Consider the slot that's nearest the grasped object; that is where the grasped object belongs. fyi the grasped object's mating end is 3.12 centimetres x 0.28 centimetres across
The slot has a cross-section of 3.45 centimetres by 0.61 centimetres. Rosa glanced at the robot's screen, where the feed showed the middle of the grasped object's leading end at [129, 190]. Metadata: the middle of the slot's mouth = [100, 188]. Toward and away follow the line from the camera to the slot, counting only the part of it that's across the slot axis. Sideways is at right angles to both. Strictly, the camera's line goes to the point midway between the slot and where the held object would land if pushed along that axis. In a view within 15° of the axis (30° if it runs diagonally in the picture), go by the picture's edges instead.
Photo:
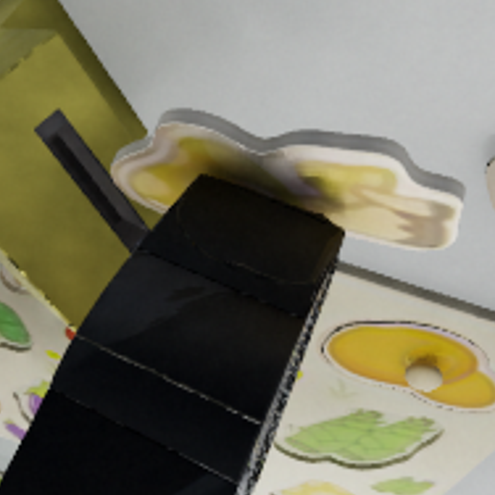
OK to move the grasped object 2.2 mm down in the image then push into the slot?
No. Tilt the grasped object's tail end 16 deg down in the image and 10 deg toward the camera, pivoting on its leading end. Twist it 17 deg clockwise, as seen from its tail end. Then make that move, and slide it straight in.
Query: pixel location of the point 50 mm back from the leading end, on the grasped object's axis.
[350, 189]
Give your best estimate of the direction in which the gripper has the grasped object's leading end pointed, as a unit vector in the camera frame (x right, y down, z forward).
[-0.76, 0.05, 0.65]
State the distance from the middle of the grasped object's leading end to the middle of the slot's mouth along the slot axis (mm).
13.5 mm
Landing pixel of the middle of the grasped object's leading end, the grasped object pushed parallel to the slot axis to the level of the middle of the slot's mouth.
[100, 177]
